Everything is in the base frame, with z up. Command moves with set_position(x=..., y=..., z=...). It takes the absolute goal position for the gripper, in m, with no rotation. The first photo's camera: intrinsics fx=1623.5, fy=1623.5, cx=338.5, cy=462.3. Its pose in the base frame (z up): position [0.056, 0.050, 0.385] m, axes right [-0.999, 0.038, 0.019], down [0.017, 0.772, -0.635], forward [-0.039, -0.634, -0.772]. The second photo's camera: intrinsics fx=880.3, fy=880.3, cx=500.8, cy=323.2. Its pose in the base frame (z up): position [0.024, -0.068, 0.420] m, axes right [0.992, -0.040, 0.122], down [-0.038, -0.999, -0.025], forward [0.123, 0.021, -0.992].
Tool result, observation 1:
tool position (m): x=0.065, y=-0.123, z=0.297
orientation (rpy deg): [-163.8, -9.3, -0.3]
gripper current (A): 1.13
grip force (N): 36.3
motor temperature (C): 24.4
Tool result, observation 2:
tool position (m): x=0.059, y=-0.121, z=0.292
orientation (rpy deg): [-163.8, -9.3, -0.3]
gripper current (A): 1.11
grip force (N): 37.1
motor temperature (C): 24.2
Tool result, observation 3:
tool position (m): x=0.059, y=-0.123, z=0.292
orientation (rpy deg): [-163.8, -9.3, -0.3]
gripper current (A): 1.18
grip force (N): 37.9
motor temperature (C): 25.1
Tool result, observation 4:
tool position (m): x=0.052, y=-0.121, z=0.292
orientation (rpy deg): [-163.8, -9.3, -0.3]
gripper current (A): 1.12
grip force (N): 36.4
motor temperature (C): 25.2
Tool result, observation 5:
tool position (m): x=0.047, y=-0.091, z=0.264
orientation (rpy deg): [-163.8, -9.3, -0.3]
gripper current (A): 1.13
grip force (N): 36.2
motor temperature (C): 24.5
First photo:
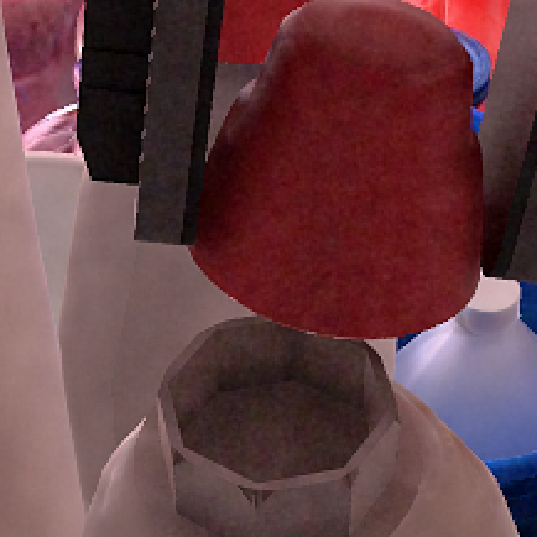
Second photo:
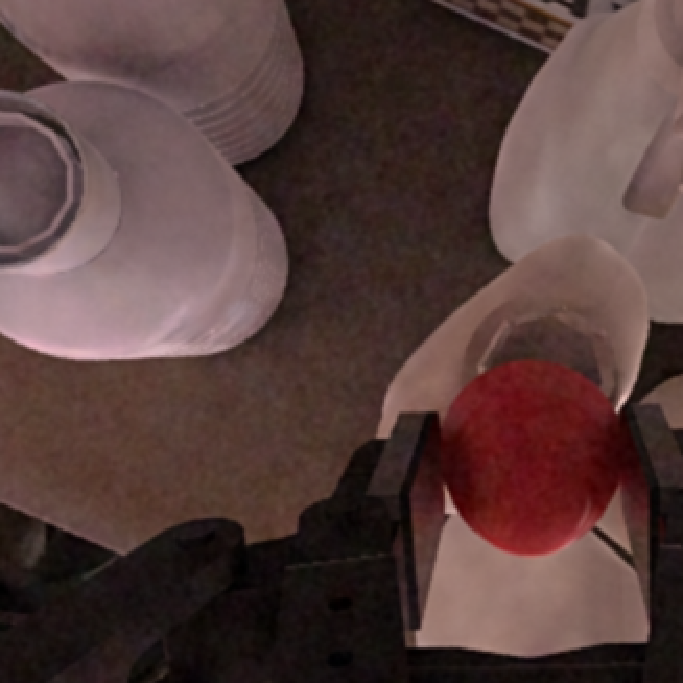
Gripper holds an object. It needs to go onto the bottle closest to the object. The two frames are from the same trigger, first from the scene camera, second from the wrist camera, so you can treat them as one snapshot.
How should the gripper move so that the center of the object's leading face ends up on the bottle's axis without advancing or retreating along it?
set_position(x=0.054, y=-0.077, z=0.264)
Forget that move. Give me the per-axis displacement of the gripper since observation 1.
x=-0.018, y=0.032, z=-0.033
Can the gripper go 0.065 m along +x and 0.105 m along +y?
set_position(x=0.112, y=0.014, z=0.264)
